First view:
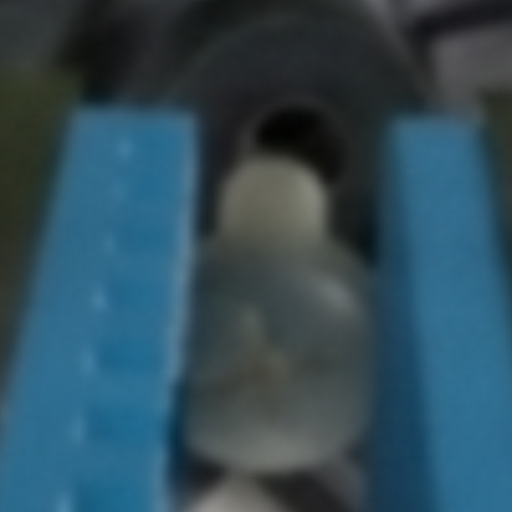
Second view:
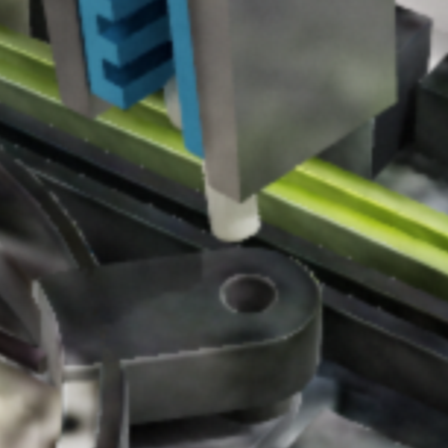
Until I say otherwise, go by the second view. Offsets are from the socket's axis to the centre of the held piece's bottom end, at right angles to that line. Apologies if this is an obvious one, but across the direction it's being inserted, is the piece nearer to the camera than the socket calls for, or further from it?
further

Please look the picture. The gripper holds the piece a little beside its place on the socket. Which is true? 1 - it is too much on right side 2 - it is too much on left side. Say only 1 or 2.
2

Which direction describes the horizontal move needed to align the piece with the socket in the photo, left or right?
Right
